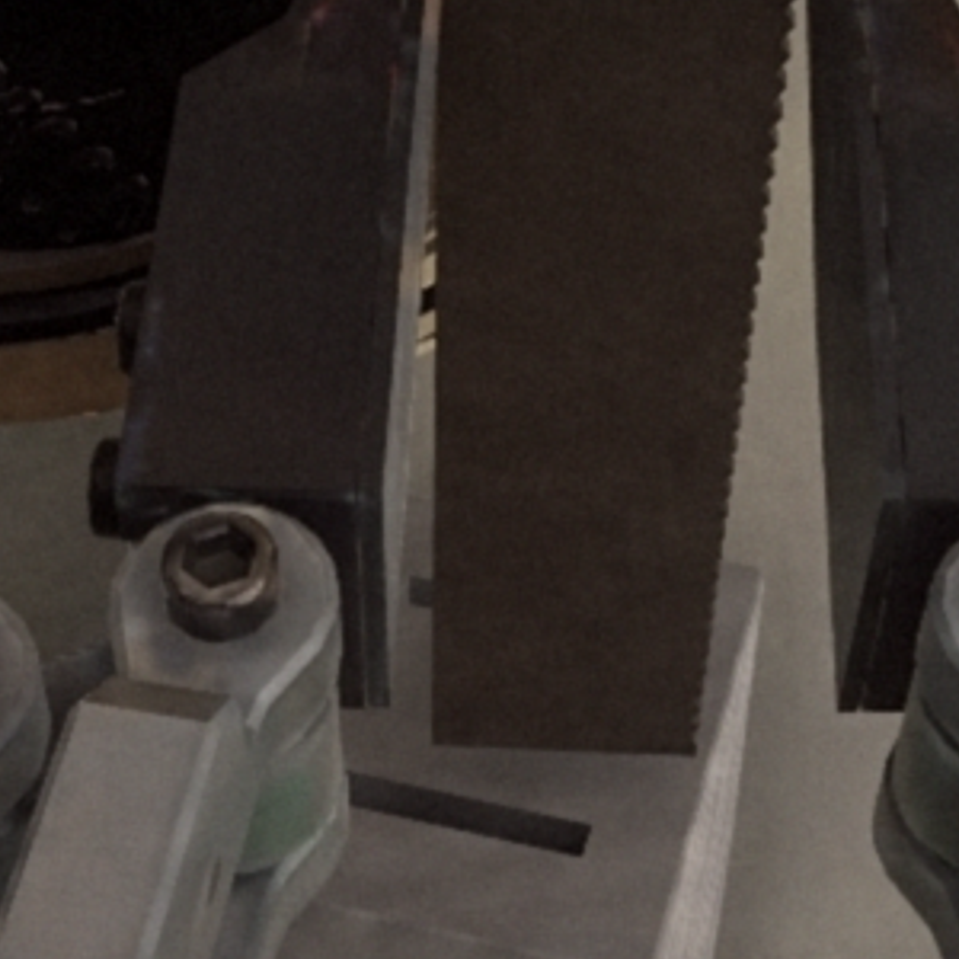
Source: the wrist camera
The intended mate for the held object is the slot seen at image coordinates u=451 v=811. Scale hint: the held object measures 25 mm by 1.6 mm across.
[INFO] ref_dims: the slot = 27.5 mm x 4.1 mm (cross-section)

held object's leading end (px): (564, 743)
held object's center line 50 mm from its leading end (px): (588, 413)
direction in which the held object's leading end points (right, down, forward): [-0.09, 0.73, 0.68]
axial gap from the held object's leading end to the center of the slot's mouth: 13.3 mm
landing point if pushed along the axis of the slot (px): (557, 837)

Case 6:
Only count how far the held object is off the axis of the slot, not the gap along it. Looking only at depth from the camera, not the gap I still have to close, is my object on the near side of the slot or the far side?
It's on the near side.

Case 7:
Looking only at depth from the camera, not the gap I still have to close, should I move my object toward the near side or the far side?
Toward the far side.

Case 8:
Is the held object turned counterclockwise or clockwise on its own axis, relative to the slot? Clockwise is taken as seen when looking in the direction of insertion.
counterclockwise

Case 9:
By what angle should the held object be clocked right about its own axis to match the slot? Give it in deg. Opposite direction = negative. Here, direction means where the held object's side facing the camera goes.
-13

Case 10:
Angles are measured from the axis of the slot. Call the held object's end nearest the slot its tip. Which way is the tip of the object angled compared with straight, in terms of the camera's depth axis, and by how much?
Away from the camera, 10°

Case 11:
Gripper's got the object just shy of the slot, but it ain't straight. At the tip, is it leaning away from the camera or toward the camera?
Away
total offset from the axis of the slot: 10.9 mm
